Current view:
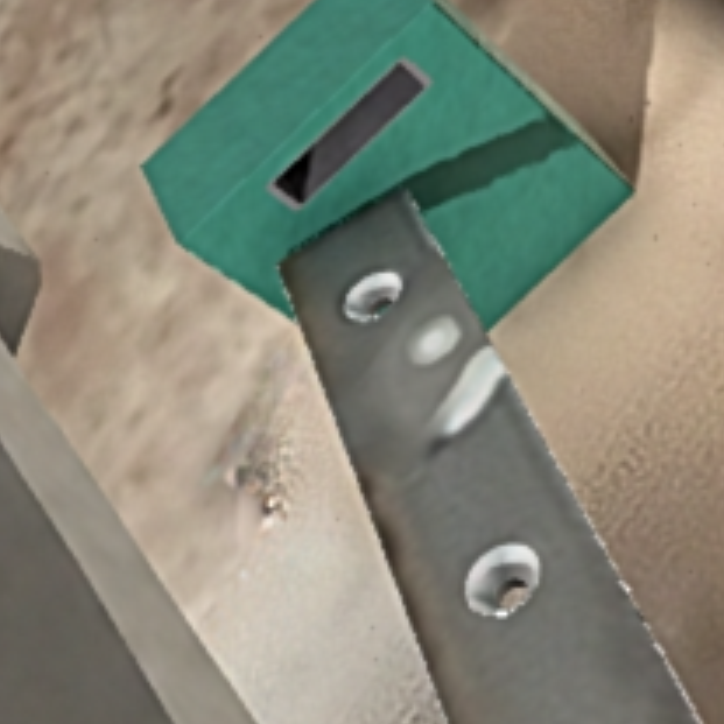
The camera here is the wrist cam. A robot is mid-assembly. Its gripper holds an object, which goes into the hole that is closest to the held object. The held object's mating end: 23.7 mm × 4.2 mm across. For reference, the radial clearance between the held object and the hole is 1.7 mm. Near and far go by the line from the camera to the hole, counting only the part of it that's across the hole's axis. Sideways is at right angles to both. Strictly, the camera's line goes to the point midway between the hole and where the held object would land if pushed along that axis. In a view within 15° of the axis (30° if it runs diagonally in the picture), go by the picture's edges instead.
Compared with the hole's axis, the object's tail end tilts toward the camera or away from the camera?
Toward

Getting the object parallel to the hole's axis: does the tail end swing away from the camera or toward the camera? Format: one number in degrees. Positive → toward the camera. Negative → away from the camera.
-13

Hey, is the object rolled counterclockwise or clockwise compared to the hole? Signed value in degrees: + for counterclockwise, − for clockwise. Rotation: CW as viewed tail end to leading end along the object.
-15

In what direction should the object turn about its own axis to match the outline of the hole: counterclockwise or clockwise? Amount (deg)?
Counterclockwise, 15°

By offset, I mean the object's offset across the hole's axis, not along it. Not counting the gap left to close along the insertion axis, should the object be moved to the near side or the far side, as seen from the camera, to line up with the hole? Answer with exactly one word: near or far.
near

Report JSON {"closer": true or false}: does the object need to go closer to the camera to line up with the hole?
{"closer": true}

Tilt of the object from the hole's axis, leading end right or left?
Right

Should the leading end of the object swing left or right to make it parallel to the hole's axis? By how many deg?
Left, 3°
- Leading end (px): (345, 233)
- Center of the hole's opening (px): (349, 134)
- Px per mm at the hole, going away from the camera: 4.7
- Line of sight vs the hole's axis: 44°
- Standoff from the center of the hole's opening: 2.6 mm
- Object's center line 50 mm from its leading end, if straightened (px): (486, 467)
